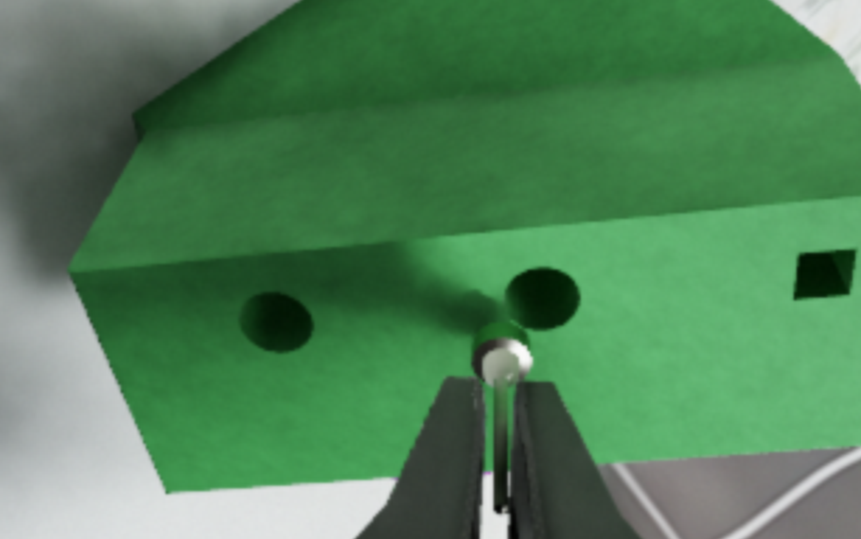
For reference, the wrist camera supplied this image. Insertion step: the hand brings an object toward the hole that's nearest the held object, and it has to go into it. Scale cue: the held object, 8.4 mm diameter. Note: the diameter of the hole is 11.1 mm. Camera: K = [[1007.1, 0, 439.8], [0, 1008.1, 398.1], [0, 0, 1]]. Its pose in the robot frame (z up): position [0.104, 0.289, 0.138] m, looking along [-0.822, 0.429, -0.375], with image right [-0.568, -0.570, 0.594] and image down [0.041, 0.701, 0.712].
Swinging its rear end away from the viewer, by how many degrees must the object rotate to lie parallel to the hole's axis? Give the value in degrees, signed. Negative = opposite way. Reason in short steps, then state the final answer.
If it were straight, the object would be seen about 38° from end-on
It's seen about 35° from end-on
Its rear end leans 38 - 35 = 3° toward the viewer, so its leading end points away from the viewer
So: 3
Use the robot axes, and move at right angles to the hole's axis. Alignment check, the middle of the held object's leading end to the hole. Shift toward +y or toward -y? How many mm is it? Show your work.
Move to the right ≈ 6.0 mm, along [-0.50, -0.63, 0.60]
Move away from the viewer ≈ -4.0 mm, along [-0.55, 0.76, 0.35]
y: 6.0 × -0.63 + -4.0 × 0.76 = -6.8 mm
So: 6.8 mm -y
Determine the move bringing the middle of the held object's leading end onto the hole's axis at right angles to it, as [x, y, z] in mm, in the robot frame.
[-0.8, -6.8, 2.2]
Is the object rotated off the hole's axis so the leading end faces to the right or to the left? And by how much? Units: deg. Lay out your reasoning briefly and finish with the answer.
Leading end at (501, 346)
30 mm back along its center line: (501, 489)
If it were straight, that would be at (503, 498)
The difference has a component of 1.6 px to the left
At about 8.32 px/mm, that's 1.6 / 8.32 = 0.2 mm
Its rear end leans asin(0.2 / 30) = 0° that way
So: 0 deg
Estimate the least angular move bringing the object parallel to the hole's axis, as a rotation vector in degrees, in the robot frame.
[-1, -2, 2]
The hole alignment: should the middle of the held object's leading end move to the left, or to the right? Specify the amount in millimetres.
6.0 mm right
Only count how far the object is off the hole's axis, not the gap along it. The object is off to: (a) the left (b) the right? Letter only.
a
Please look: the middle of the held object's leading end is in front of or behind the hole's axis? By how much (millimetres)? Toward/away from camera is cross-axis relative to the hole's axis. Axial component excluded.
4.0 mm behind
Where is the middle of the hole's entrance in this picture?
(541, 299)
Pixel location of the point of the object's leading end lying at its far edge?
(502, 370)
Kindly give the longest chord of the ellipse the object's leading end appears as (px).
58
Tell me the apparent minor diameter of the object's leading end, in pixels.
48
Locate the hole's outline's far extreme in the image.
(542, 330)
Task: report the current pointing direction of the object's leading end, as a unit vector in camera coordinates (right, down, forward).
[0.05, -0.61, 0.79]
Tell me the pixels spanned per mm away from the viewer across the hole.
5.7
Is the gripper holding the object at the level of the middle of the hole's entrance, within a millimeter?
no
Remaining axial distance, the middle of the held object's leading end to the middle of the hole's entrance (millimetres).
5.4 mm
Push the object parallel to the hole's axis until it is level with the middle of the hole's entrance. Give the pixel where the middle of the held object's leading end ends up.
(501, 324)
